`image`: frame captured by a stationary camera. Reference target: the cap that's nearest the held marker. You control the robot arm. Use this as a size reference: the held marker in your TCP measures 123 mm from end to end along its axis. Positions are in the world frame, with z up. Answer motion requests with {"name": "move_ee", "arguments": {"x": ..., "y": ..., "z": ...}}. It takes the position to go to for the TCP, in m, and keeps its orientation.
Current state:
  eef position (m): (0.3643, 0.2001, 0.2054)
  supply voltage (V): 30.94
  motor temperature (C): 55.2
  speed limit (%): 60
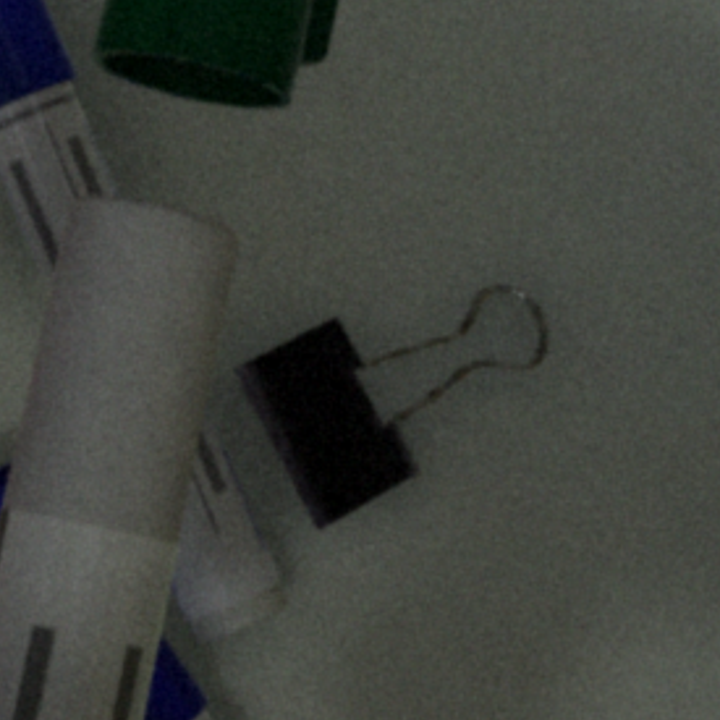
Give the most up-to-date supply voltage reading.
30.94 V
